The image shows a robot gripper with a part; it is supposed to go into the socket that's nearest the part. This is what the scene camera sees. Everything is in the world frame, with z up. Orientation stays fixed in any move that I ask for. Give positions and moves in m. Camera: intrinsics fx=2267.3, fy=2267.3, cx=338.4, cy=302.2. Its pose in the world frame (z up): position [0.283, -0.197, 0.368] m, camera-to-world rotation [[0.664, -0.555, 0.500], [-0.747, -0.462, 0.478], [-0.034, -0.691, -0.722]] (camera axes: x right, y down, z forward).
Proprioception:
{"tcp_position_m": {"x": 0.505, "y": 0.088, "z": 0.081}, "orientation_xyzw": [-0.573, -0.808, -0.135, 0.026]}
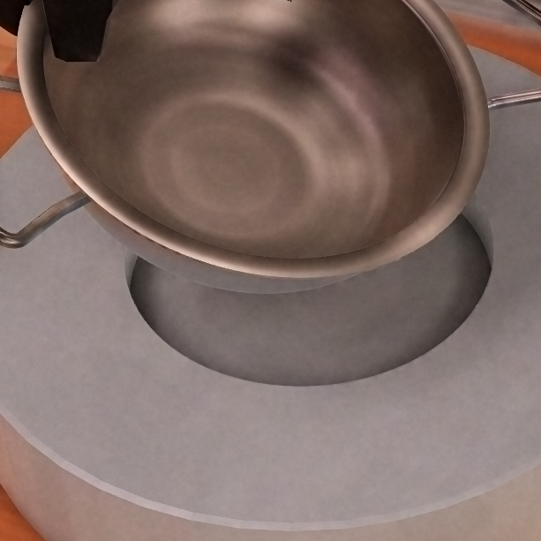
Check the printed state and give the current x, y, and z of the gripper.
{"x": 0.505, "y": 0.088, "z": 0.081}

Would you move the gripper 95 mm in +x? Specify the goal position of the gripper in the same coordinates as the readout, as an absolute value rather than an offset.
{"x": 0.600, "y": 0.088, "z": 0.081}

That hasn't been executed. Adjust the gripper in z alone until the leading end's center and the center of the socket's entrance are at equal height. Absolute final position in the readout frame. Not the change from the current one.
{"x": 0.505, "y": 0.088, "z": 0.064}
